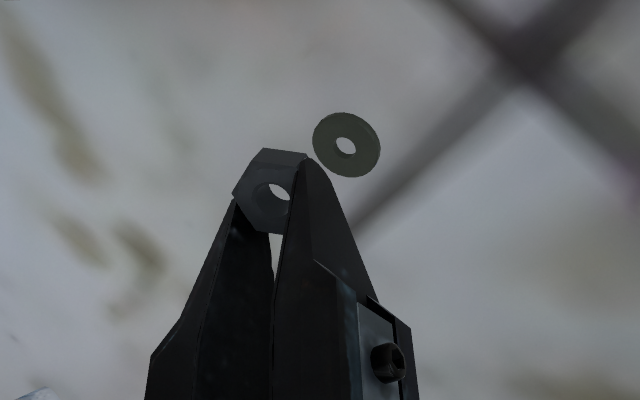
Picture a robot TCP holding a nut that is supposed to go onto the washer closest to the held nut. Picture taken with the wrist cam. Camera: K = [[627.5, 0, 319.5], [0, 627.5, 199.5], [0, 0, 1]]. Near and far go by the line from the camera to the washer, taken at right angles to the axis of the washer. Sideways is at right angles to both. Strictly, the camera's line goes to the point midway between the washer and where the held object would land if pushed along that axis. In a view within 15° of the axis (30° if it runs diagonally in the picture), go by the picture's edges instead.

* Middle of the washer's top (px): [344, 148]
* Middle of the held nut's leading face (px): [286, 183]
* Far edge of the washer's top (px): [326, 170]
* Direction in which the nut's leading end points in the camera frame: [0.28, -0.46, 0.85]
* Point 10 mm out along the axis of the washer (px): [327, 171]
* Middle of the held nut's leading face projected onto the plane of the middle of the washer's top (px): [327, 131]

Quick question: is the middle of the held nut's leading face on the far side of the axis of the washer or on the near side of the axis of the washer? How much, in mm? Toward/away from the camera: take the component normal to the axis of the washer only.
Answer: 0.9 mm to the near side

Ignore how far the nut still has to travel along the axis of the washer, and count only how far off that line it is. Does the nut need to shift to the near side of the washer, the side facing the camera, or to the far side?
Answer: far

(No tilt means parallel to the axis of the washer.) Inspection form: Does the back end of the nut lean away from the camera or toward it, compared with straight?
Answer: The back end leans 9.6° toward the camera.

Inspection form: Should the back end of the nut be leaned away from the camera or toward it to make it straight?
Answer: The back end should be leaned 9.6° away from the camera.
